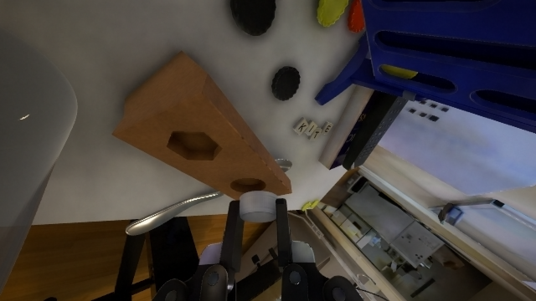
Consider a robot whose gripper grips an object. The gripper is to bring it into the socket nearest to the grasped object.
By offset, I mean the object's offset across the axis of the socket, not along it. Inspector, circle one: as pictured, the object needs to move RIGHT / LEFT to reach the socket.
Left
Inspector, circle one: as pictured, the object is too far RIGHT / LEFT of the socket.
Right
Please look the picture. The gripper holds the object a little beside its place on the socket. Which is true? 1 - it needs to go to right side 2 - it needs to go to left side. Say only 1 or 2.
2
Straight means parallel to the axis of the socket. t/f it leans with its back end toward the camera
true
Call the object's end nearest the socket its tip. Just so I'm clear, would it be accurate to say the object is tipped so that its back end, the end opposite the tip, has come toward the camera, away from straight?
Yes
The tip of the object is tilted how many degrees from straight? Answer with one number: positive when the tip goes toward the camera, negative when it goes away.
-3°
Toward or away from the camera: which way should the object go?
Away from the camera
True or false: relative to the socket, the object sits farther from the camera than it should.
False
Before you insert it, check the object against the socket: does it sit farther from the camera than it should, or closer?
Closer
